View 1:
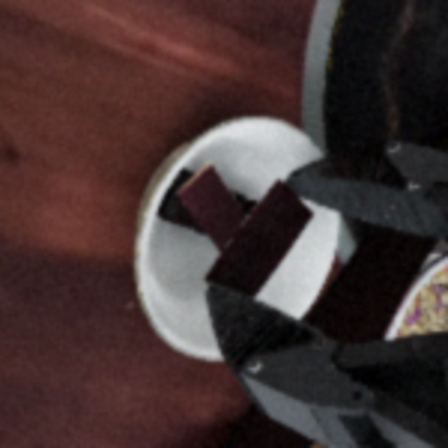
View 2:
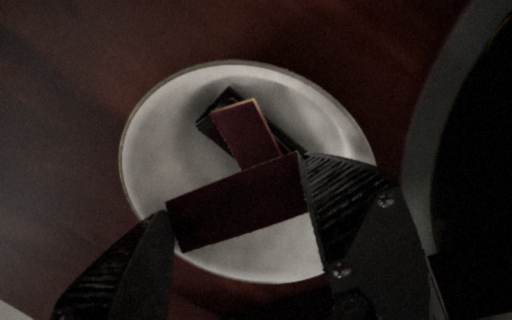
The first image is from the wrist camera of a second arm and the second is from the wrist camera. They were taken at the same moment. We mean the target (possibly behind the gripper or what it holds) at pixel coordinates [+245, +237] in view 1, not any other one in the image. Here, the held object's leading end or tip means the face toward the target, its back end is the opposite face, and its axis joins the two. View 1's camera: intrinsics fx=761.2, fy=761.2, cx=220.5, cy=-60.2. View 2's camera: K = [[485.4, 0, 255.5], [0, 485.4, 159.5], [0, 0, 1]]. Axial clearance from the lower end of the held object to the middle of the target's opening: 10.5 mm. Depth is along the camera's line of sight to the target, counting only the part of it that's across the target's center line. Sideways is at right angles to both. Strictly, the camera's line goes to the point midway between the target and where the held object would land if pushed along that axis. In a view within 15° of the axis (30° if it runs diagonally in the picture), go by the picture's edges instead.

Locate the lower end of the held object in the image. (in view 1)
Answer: (259, 245)
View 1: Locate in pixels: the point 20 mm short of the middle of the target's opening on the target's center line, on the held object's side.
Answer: (269, 252)
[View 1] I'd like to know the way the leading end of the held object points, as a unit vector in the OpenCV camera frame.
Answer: [-0.36, 0.45, 0.82]
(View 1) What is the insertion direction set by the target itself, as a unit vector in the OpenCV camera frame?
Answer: [-0.51, 0.00, 0.86]
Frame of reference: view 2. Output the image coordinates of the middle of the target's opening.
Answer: (243, 188)
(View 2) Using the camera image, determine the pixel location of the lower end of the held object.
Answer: (239, 204)
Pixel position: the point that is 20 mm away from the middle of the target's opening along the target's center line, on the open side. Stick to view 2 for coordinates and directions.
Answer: (232, 217)
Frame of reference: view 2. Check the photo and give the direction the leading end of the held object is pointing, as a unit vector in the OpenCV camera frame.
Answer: [0.19, -0.06, 0.98]
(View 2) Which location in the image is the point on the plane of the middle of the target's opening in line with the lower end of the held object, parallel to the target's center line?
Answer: (245, 189)
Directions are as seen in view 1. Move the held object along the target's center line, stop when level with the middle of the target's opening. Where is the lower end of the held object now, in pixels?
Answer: (247, 237)
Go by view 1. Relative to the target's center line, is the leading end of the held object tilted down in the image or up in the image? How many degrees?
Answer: down, 18°
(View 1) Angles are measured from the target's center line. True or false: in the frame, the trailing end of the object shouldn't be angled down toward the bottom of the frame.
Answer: False
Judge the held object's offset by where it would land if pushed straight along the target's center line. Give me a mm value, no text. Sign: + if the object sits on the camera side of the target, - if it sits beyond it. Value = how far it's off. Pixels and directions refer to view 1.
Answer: -1
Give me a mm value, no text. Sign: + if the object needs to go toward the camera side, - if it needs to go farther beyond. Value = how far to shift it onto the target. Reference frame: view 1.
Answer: 1
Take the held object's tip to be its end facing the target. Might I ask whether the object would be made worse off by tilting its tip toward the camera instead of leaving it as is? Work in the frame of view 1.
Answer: No
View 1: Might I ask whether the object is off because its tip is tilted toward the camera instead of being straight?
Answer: No
